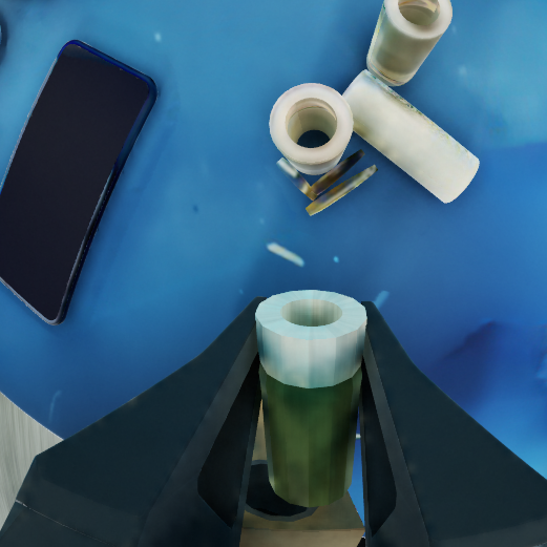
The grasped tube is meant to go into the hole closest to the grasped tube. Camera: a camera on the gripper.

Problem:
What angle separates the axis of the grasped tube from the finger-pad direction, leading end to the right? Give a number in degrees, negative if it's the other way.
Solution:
1
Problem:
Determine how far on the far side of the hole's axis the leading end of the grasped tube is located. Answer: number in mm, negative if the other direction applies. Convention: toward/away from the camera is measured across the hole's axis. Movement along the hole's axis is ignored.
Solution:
-2
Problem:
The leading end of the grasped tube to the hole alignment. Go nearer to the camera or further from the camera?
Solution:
Further
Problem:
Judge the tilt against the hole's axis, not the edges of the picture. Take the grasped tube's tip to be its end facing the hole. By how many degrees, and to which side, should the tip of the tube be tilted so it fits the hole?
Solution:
12° to the left
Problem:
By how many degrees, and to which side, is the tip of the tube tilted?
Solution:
12° to the right
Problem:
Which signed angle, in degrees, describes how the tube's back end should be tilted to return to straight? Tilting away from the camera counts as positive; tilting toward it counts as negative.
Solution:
+12°
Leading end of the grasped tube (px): (310, 477)
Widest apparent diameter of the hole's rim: 81 px
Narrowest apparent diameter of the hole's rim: 50 px
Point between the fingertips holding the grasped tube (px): (313, 314)
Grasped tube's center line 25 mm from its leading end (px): (310, 426)
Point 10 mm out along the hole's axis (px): (280, 469)
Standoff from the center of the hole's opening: 13 mm
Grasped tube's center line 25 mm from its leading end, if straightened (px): (330, 420)
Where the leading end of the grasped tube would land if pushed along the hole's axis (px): (301, 501)
